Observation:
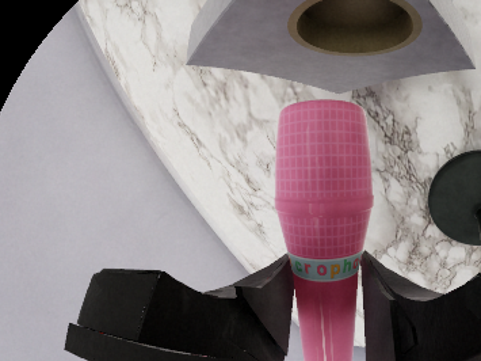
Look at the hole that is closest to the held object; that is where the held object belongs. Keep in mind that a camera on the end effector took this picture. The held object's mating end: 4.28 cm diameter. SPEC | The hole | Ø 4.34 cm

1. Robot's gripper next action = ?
Swing the held object's rear end 4 deg nearer to the camera, pivoting on its leading end. Move the held object 1.48 cm to the right and 2.94 cm nearer to the camera. Then slide it straight in.

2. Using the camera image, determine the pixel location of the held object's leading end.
(322,107)

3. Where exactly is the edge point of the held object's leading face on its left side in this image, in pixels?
(281,110)

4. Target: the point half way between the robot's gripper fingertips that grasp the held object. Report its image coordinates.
(326,246)

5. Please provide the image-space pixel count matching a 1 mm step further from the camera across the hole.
1.3

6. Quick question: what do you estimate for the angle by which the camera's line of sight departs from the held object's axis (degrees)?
77

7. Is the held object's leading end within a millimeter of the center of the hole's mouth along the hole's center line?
No

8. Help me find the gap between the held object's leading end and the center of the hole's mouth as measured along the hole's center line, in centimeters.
2.59

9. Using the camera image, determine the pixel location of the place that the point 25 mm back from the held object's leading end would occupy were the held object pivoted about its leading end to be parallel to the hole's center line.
(323,158)

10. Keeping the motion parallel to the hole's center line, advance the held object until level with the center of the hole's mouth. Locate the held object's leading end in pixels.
(321,60)

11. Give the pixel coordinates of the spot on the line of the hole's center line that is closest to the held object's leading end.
(358,84)
